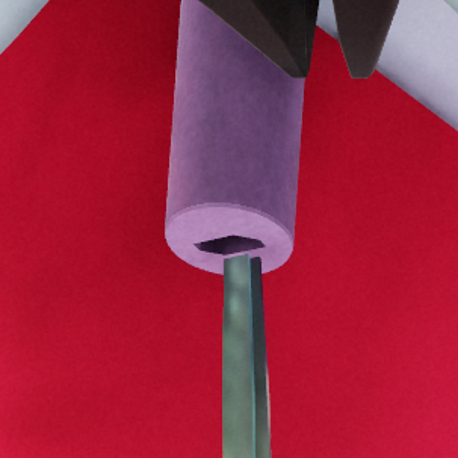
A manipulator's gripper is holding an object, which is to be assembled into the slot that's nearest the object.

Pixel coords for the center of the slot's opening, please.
[229, 245]
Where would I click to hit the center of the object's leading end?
[242, 256]
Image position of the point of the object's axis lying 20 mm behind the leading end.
[244, 370]
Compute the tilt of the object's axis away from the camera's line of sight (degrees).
68.8
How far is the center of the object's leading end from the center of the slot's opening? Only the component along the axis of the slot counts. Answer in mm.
1.9 mm
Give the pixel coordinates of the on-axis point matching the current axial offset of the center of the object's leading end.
[228, 256]
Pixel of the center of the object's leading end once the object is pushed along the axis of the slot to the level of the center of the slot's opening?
[242, 246]
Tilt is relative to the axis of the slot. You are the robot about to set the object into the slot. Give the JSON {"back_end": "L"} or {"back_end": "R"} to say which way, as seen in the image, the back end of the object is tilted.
{"back_end": "R"}
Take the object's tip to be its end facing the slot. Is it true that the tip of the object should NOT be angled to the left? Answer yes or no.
yes
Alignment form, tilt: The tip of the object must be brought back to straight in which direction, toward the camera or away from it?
The tip must be brought back 5.8° away from the camera.
